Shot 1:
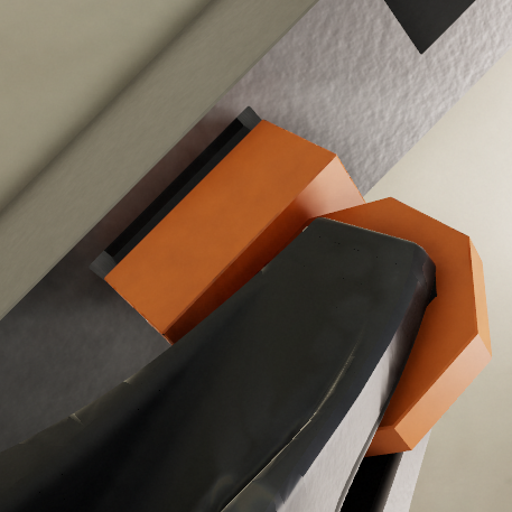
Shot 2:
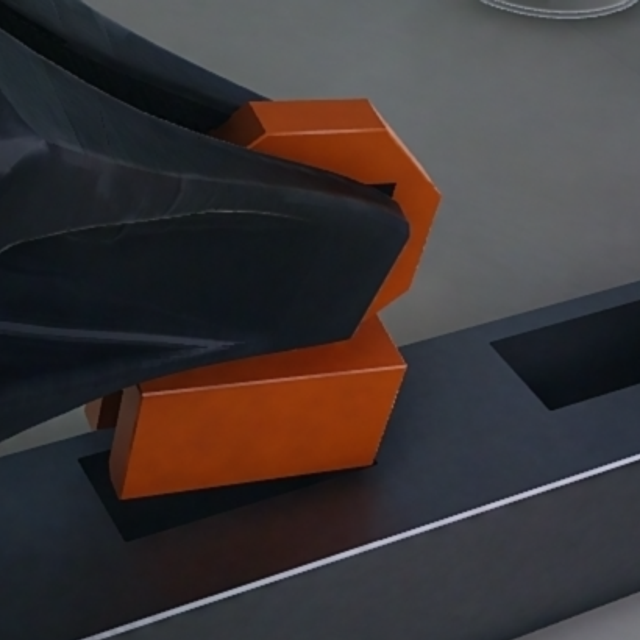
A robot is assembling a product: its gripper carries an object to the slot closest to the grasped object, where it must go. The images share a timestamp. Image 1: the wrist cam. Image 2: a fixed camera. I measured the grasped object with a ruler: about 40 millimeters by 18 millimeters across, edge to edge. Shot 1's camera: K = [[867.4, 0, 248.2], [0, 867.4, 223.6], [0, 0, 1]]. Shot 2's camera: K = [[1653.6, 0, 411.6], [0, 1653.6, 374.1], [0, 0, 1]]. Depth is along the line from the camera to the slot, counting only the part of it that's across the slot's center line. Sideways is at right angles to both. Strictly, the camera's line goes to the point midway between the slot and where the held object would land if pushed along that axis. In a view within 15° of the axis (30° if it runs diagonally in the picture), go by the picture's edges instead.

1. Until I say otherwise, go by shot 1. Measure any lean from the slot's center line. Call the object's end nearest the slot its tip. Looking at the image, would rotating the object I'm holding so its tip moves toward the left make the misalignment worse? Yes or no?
Yes

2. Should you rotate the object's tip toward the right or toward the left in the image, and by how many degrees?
Toward the right, 7.2°

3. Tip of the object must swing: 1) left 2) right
2

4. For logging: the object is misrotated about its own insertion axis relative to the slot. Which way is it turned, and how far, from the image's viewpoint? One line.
clockwise 4.9 degrees

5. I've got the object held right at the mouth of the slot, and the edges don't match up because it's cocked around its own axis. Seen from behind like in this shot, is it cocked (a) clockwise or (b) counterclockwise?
a

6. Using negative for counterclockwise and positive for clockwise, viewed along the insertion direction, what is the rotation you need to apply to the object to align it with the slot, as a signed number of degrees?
-4.9°

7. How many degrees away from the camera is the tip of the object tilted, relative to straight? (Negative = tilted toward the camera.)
-6.5°

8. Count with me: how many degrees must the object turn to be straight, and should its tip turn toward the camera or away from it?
6.5 degrees, away from the camera.

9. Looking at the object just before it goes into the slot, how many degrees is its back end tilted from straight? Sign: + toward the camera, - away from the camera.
-6.5°
